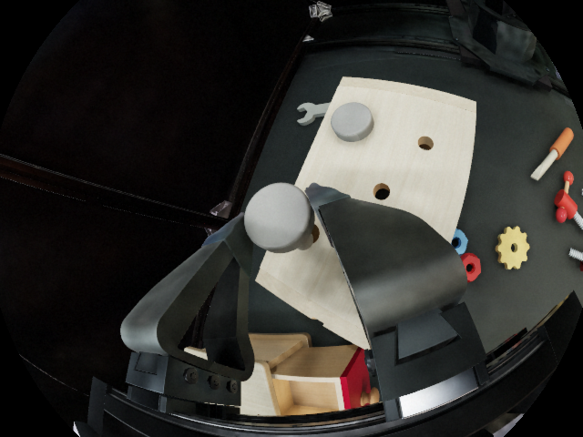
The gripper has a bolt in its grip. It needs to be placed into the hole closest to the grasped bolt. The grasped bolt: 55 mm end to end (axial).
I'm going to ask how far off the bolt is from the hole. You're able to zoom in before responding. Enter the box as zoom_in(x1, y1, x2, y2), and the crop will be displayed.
zoom_in(240, 200, 340, 300)
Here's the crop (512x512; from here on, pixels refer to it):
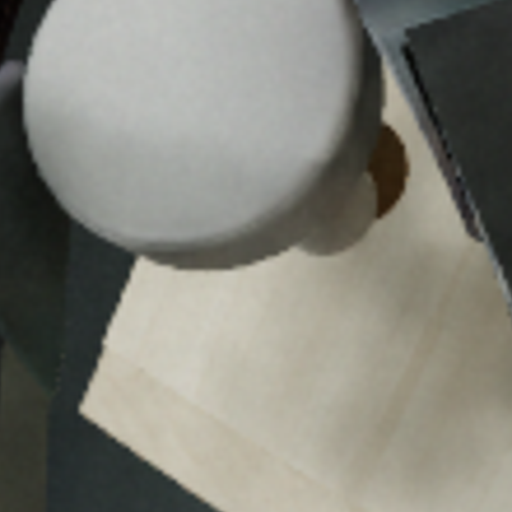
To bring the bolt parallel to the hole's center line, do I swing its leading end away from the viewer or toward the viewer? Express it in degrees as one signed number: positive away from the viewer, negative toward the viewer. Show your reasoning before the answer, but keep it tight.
Leading end at (326,204)
50 mm back along its center line: (198,84)
If it were straight, that would be at (100,159)
The difference has a component of 68.0 px toward the viewer
At about 8.35 px/mm, that's 68.0 / 8.35 = 8.1 mm
Its rear end leans asin(8.1 / 50) = 9° that way, so its leading end points away from the viewer
So: -9
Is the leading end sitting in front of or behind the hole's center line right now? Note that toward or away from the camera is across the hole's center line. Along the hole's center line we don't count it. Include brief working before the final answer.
Leading end at (326,204), hole at (357,170)
Gap along the axis ≈ 10.6 mm
Pushed straight in, it lands at (358,210)
Its miss has a component of 9.8 px toward the viewer
Scale that way ≈ 6.19 px/mm
Offset = 9.8 / 6.19 = 1.6 mm
So: In front
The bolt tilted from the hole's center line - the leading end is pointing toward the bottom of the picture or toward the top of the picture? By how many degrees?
11 deg down
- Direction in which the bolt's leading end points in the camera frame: [0.29, 0.32, 0.90]
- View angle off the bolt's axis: 19 deg
